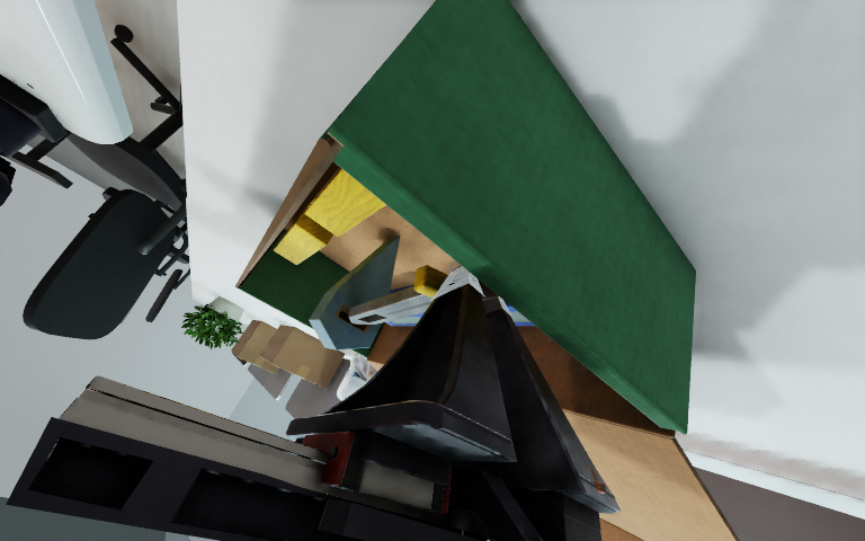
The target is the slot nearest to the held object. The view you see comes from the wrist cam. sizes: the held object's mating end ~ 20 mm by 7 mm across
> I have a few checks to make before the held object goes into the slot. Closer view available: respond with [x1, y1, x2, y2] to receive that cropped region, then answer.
[290, 240, 420, 370]
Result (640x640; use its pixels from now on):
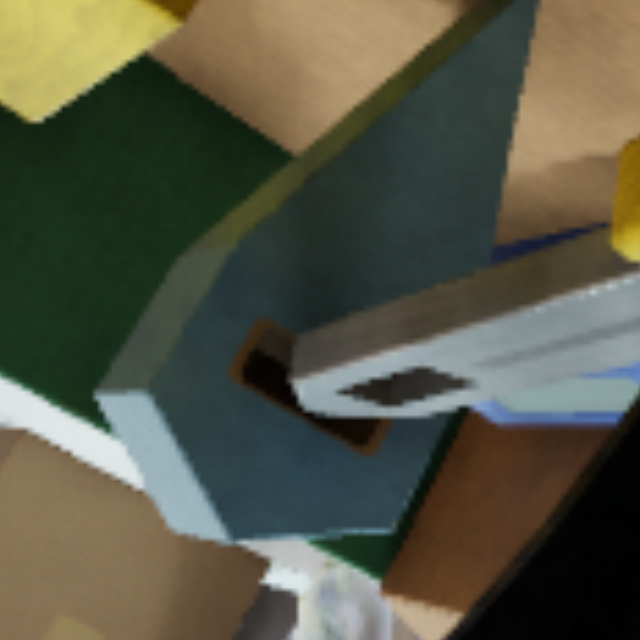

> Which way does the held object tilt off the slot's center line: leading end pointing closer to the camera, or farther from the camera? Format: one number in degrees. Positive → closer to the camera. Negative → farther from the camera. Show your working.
Leading end at (318, 387)
50 mm back along its center line: (534, 324)
If it were straight, that would be at (475, 382)
The difference has a component of 63.2 px farther from the camera
At about 7.88 px/mm, that's 63.2 / 7.88 = 8.0 mm
Its back end leans asin(8.0 / 50) = 9° that way, so its leading end points closer to the camera
=> 9

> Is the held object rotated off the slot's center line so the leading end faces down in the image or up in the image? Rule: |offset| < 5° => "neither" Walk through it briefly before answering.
Leading end at (318, 387)
50 mm back along its center line: (534, 324)
If it were straight, that would be at (475, 382)
The difference has a component of 56.6 px up in the image
At about 8.9 px/mm, that's 56.6 / 8.9 = 6.4 mm
Its back end leans asin(6.4 / 50) = 7° that way, so its leading end points down in the image
=> Down

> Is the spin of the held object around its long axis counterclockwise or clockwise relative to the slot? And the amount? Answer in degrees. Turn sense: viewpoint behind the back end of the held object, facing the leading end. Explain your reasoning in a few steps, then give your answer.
Across its leading end, its midline runs from (313, 412) to (322, 363)
Matched to the slot, that would run from (307, 410) to (328, 366)
So it's rolled about 15° counterclockwise
=> 15° counterclockwise

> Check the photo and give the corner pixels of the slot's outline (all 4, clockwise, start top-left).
(267, 324), (392, 398), (364, 450), (236, 377)

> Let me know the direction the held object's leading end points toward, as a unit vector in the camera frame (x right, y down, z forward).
[-0.67, 0.25, 0.69]

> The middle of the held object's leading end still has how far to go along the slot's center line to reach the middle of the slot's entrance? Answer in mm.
1.8 mm

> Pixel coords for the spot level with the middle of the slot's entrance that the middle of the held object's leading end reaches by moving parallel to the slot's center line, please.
(313, 388)
